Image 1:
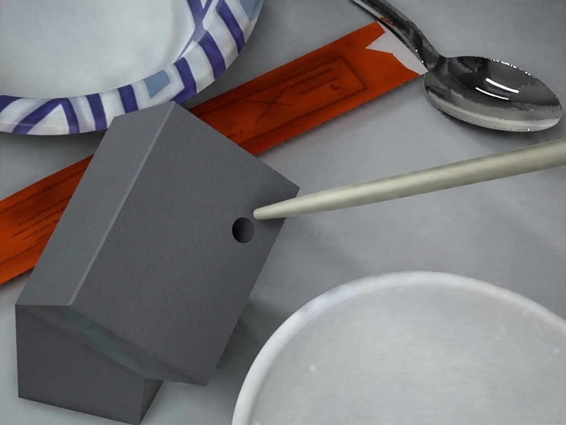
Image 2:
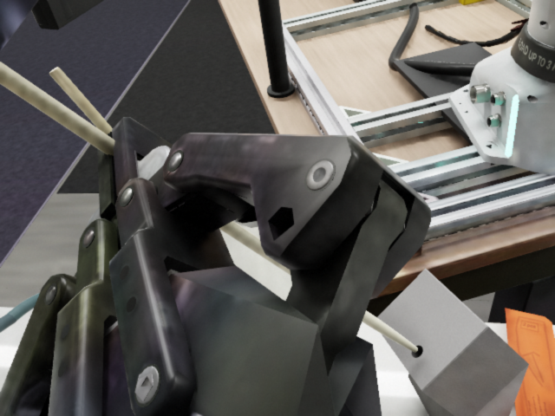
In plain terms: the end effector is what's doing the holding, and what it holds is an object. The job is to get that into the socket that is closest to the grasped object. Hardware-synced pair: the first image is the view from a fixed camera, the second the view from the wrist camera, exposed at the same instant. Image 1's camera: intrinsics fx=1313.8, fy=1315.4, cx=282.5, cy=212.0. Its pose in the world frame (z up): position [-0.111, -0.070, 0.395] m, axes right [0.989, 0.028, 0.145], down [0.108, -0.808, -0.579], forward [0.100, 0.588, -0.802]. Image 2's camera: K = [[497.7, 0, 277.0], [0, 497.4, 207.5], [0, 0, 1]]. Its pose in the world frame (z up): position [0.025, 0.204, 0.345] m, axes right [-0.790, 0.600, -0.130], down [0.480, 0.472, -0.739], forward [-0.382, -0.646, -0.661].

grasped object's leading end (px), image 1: (256, 214)
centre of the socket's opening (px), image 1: (243, 230)
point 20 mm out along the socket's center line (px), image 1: (284, 226)
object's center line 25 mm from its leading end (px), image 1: (318, 201)
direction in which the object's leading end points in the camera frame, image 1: [-0.59, 0.13, 0.80]
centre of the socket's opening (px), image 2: (417, 351)
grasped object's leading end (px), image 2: (415, 350)
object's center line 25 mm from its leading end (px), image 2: (384, 329)
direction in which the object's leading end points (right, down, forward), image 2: [0.70, 0.52, 0.49]
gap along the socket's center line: 5.1 mm
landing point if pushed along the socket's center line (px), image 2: (422, 355)
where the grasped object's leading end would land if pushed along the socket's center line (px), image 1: (246, 215)
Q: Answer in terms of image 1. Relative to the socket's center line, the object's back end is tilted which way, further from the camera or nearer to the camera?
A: further
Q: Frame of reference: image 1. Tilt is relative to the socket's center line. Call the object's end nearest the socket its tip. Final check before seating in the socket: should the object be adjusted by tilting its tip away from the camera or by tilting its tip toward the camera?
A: It should be adjusted by tilting its tip 6° away from the camera.
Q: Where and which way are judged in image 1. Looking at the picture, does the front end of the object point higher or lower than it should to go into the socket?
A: lower
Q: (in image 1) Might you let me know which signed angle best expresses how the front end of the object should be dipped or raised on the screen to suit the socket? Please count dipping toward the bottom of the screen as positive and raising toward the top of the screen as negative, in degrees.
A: -4°
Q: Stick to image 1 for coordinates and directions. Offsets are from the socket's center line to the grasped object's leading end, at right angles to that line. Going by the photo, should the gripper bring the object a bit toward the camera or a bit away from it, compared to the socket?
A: A bit toward the camera, 1.4 mm.
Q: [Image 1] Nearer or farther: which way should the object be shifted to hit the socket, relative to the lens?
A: Nearer
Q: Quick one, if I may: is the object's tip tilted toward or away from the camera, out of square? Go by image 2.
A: Away
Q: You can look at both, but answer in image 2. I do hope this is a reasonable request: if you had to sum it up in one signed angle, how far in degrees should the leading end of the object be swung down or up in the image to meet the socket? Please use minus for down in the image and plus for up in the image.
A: -3°
